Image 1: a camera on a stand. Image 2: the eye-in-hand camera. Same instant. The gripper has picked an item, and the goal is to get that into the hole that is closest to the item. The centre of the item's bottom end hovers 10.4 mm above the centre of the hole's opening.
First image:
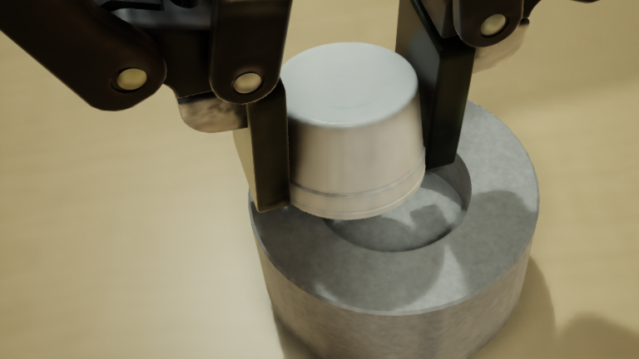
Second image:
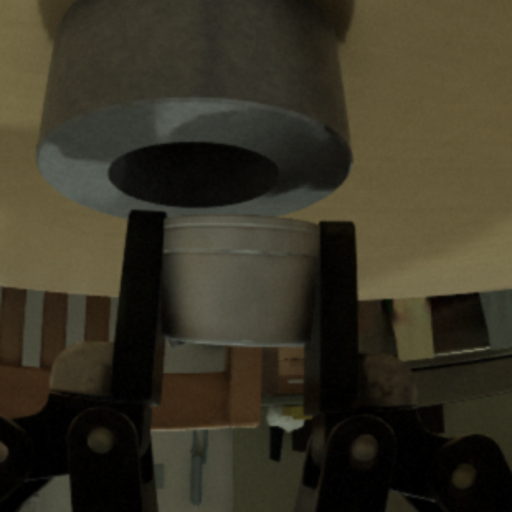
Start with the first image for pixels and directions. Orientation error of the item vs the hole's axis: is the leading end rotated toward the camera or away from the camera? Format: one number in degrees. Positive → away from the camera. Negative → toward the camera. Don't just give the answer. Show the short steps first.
If it were straight, the item would be seen about 39° from end-on
It's seen about 49° from end-on
Its rear end leans 49 - 39 = 10° away from the camera, so its leading end points toward the camera
Final answer: -10
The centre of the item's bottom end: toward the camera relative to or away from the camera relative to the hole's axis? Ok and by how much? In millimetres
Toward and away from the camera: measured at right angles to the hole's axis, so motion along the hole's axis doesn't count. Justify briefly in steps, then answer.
The first image: leading end at x=349, y=168, hole at x=391, y=185
The second image: leading end at x=241, y=226, hole at x=194, y=179
Let g be the gap along the axis, d the offset away from the first image's camera, and s the offset to the right in the first image
s ≈ -9.3 mm
In the first image it looks 4.0 mm out along the axis: 0.61 g + 0.79 d + 0.03 s = 4.0
In the second image it looks 9.6 mm out along the axis: 0.93 g + 0.36 d - 0.1 s = 9.6
Solving: g = 10.3 mm, d = -2.5 mm
Final answer: Toward, 2.5 mm
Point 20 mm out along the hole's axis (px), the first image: x=391, y=127
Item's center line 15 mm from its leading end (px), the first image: x=346, y=112
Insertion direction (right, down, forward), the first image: [0.07, 0.61, 0.79]
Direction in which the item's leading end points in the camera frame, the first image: [0.07, 0.75, 0.66]
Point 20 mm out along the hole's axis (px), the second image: x=193, y=272
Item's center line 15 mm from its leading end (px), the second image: x=237, y=300
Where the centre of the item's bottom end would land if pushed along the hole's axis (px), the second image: x=240, y=179
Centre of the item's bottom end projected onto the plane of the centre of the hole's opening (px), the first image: x=351, y=196
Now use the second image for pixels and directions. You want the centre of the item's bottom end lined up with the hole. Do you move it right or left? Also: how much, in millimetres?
Left, 9.6 mm
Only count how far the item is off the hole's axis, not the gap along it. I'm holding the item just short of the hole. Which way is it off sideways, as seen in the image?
Right.
